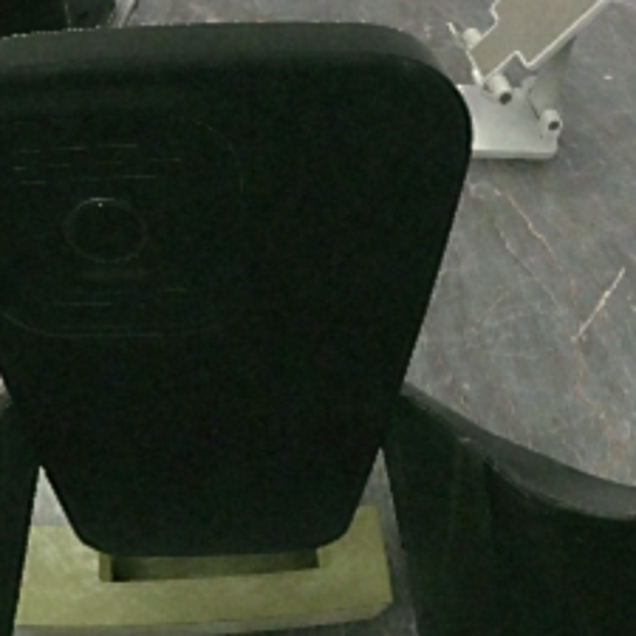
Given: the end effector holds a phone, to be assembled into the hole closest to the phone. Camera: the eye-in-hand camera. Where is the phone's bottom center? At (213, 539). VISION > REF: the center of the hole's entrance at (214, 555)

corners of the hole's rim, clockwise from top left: (98, 538), (327, 523), (332, 567), (98, 582)
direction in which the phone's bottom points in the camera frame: [0.03, 0.69, 0.72]
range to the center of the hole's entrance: 23.6 cm
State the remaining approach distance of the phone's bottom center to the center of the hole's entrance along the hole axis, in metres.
Can't tell exactly from nearly end-on: probably 0.0180 to 0.0420 m. A look from the side would settle it.
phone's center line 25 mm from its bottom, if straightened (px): (212, 515)
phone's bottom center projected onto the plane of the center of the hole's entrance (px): (214, 563)
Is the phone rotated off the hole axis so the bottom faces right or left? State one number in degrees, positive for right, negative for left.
0
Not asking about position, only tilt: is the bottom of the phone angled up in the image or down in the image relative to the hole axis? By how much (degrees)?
down, 7°
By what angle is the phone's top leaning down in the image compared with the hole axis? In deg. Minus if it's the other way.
-7
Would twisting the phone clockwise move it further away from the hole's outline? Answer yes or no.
Yes
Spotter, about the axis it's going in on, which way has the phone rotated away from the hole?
Clockwise
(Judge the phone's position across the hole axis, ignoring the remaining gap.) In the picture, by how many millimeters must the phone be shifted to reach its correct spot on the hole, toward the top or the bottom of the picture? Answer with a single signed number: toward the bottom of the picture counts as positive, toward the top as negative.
-2.8 mm
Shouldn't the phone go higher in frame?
Yes
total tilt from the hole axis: 7°
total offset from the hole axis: 0.0028 m
